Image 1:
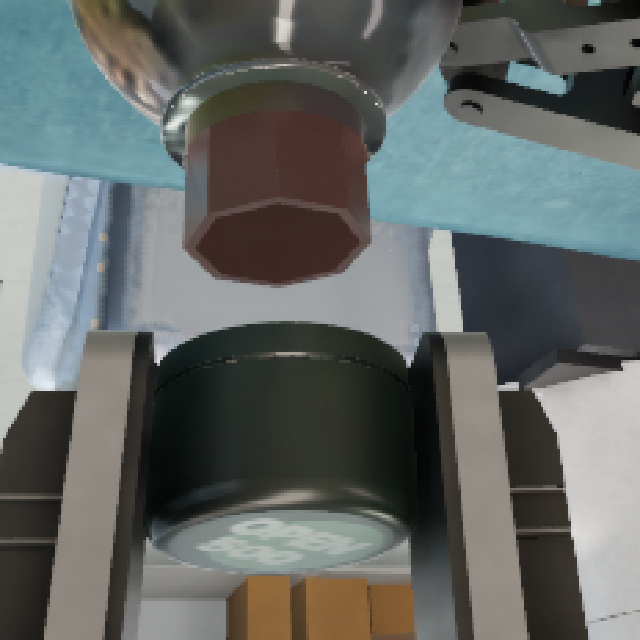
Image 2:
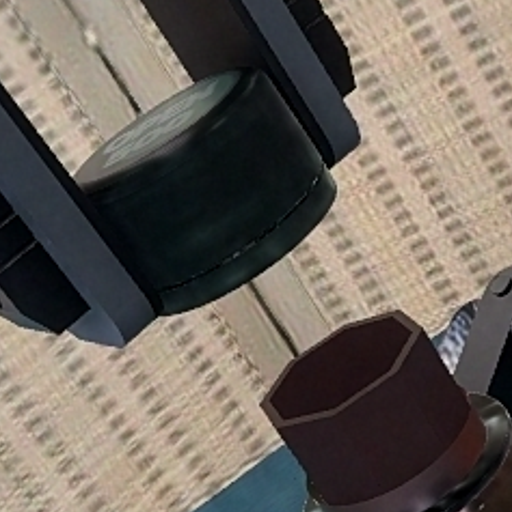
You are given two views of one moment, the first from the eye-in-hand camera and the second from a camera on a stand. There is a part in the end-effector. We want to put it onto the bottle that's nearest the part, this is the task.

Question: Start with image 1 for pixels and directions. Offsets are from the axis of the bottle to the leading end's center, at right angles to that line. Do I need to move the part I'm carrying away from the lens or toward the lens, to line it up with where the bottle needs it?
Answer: I need to move it away from the lens.
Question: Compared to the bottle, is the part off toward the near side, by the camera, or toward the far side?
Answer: Toward the near side, 5.3 mm.
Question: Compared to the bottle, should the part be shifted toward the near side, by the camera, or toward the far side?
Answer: Toward the far side, 5.3 mm.
